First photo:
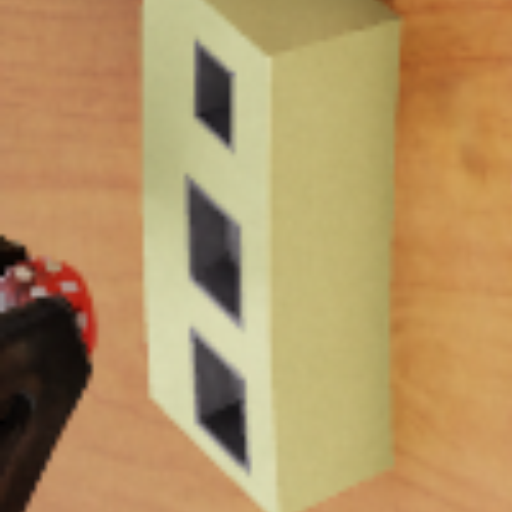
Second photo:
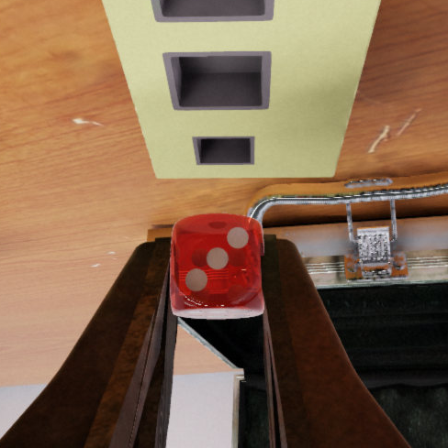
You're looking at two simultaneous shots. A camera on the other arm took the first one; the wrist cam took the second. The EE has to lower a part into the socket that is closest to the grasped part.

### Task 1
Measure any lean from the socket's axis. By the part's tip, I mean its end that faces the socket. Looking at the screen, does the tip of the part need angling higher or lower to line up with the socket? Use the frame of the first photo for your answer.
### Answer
Higher
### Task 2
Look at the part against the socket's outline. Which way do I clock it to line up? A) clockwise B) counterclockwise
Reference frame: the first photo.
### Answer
B
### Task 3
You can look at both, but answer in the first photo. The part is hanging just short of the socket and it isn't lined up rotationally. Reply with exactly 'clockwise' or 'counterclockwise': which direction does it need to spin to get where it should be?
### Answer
counterclockwise
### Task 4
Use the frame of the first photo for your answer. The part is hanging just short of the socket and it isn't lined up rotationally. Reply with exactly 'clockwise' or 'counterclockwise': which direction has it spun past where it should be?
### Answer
clockwise
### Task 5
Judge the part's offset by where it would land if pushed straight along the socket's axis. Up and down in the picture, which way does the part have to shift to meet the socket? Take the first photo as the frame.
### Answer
Up
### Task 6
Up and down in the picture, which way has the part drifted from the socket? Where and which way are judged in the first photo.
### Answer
Down
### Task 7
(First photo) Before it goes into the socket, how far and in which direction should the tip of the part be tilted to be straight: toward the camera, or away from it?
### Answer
3° toward the camera
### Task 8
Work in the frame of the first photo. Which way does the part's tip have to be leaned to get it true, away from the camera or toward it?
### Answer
Toward
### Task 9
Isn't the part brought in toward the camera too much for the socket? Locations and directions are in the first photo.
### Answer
No
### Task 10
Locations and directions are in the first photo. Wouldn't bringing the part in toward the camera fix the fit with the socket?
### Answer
Yes
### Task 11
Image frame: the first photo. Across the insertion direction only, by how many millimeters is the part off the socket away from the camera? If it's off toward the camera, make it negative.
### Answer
+1 mm
